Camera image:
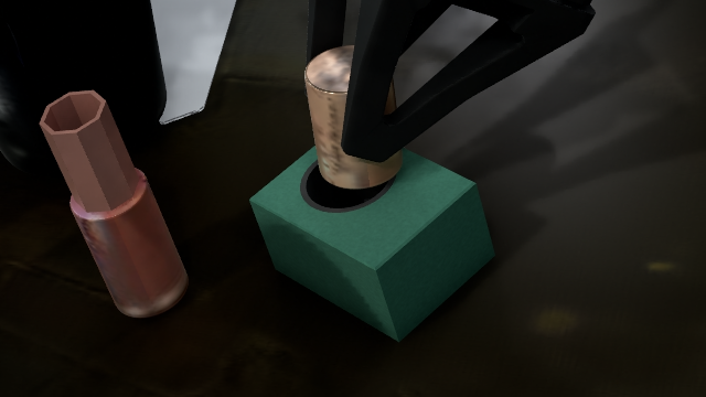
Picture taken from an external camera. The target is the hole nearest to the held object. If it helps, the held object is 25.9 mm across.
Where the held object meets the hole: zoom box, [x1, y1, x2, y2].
[260, 0, 470, 210]
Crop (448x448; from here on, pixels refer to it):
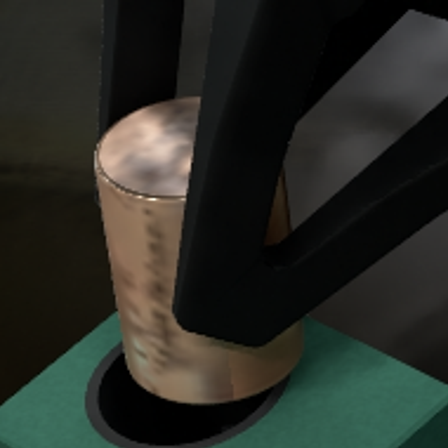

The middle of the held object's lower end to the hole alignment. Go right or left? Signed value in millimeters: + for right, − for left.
-5.1

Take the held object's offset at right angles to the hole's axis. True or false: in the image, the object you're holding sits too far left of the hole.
False

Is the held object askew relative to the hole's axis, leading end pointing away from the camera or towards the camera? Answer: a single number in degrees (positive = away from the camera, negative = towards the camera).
-2.7

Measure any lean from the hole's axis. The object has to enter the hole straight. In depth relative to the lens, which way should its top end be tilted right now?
Toward the lens

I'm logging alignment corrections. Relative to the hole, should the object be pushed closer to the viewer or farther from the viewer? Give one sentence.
It should be pushed closer to the viewer.

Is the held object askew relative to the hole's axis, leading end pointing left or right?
Left
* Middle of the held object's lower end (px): [215, 351]
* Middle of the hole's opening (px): [188, 381]
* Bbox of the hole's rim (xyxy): [98, 318, 278, 445]
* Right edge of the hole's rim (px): [277, 352]
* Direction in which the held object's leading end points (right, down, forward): [0.12, 0.79, 0.61]
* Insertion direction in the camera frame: [0.24, 0.72, 0.65]
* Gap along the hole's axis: 2.4 mm
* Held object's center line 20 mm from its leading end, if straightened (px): [182, 246]
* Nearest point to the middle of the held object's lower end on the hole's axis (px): [183, 368]
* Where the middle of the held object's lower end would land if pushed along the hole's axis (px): [219, 364]
